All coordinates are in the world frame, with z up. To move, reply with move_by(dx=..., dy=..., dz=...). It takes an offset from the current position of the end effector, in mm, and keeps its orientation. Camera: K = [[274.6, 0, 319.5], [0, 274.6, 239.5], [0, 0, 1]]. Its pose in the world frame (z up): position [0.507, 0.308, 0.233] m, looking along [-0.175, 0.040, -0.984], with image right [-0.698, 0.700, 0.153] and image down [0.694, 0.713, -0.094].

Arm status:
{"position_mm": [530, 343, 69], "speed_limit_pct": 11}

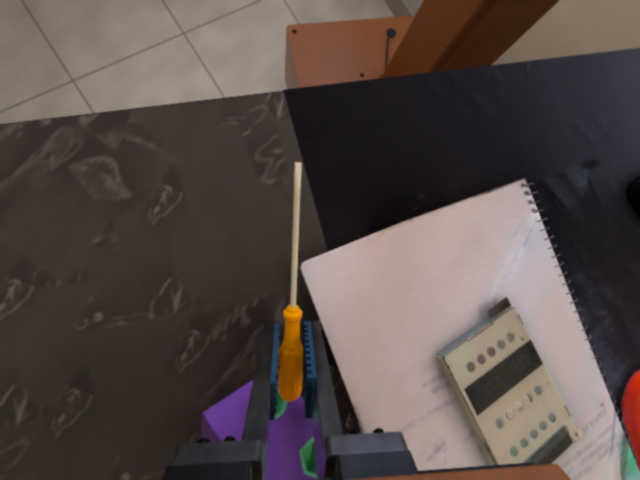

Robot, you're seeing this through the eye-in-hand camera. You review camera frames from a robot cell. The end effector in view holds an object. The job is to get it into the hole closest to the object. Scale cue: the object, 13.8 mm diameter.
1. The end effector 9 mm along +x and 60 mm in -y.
move_by(dx=9, dy=-60, dz=0)
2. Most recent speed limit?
11%
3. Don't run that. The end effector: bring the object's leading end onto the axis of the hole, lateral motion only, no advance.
move_by(dx=6, dy=-10, dz=-4)
